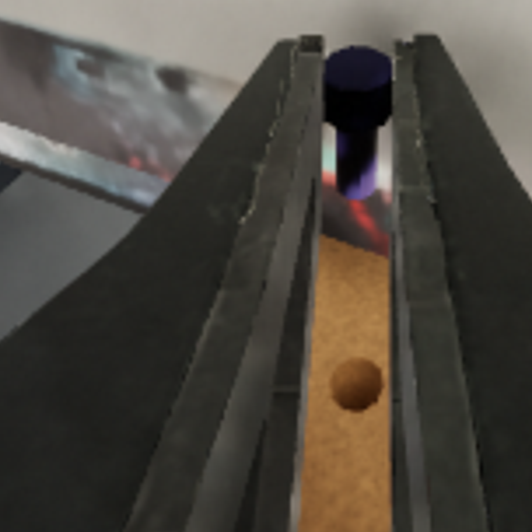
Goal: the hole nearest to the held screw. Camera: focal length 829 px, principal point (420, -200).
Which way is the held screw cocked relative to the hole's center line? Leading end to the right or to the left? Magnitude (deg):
Left, 0.4 degrees
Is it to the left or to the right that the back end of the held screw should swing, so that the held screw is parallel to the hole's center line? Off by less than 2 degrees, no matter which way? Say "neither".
neither
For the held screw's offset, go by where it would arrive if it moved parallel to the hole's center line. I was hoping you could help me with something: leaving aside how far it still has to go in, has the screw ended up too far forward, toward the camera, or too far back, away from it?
back
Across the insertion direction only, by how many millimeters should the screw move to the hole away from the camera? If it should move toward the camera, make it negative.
-3.7 mm
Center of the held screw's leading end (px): (356, 187)
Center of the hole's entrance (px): (356, 383)
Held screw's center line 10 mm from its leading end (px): (356, 117)
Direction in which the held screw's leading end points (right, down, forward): [-0.03, 0.95, 0.30]
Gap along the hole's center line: 28.4 mm
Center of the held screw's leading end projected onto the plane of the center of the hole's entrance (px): (357, 355)
